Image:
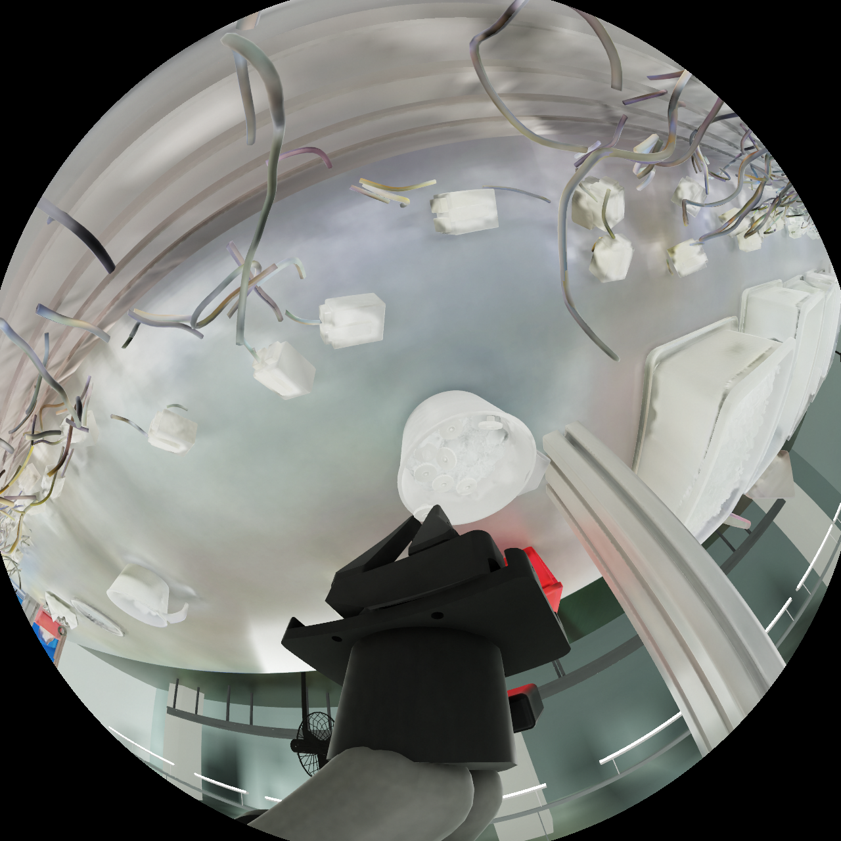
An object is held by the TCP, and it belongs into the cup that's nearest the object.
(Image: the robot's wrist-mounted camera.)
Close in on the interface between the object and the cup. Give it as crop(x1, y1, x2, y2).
crop(260, 320, 600, 660)
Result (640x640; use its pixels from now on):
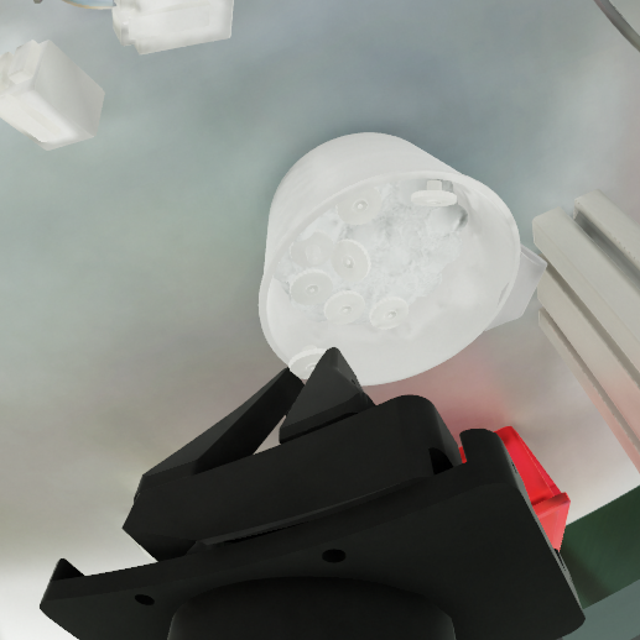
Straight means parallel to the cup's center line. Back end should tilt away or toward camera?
toward
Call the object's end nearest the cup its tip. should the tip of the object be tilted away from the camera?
yes
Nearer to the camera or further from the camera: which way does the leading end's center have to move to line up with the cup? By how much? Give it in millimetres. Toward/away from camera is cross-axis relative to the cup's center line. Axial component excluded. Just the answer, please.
nearer, 6.1 mm
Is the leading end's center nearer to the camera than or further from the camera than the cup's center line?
further
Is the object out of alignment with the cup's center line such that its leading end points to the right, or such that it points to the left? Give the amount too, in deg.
right, 3.6 degrees
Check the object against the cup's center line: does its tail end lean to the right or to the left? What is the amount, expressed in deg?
left, 3.6 degrees
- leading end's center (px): x=309, y=349
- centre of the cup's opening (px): x=397, y=294
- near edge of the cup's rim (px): x=367, y=190
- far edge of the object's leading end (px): x=311, y=353
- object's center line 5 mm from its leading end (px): x=312, y=361
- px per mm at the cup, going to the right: 3.0
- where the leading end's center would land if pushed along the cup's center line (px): x=307, y=342
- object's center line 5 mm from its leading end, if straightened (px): x=312, y=360
